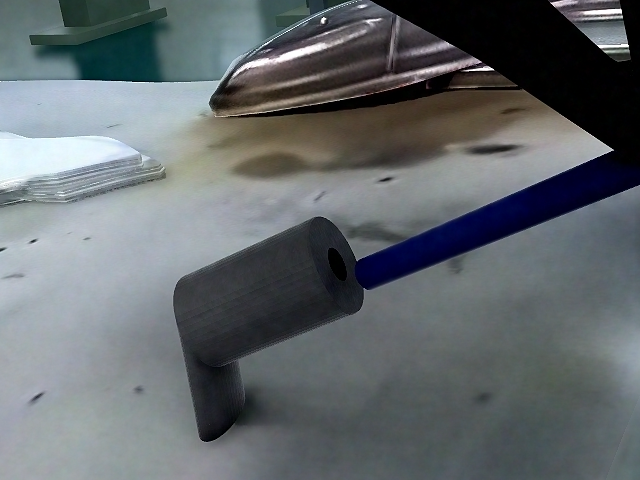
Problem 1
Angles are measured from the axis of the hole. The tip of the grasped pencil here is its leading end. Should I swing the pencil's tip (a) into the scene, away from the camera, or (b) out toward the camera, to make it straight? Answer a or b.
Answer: b
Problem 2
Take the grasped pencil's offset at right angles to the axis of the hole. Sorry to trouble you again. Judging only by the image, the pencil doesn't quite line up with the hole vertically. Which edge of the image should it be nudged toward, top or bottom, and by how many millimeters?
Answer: Top, 4.8 mm
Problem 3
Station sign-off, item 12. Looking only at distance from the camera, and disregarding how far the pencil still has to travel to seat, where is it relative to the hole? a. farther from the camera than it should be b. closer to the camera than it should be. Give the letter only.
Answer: b
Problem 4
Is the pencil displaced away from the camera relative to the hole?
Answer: No
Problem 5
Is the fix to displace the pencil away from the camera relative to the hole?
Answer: Yes
